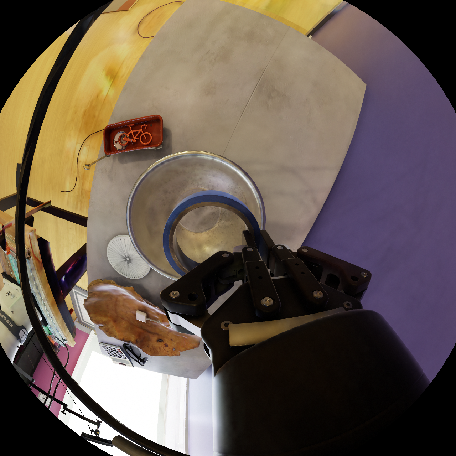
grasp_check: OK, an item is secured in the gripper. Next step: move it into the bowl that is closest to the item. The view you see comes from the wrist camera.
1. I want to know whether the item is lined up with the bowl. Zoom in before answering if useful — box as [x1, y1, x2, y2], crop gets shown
[0, 20, 280, 300]
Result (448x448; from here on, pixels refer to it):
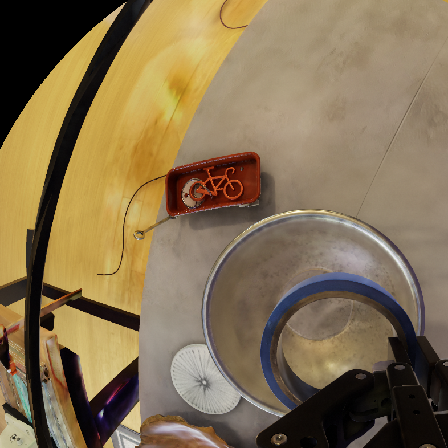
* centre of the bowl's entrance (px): (309,330)
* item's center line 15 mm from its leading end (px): (338,354)
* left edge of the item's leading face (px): (266,336)
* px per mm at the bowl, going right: 1.2
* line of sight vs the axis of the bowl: 22°
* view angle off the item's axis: 24°
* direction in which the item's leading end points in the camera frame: [-0.10, -0.37, 0.93]
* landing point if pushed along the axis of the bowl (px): (337,318)
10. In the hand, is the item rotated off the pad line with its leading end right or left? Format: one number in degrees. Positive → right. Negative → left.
-3
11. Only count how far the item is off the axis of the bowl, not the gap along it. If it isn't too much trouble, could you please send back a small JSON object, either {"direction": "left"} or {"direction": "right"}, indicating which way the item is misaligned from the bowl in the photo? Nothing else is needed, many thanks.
{"direction": "right"}
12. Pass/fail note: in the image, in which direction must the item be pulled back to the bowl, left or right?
Left
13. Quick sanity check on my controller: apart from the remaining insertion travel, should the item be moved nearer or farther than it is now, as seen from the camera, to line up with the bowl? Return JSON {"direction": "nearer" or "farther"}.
{"direction": "farther"}
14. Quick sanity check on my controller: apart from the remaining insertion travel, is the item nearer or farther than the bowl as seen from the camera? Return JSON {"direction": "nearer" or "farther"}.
{"direction": "nearer"}
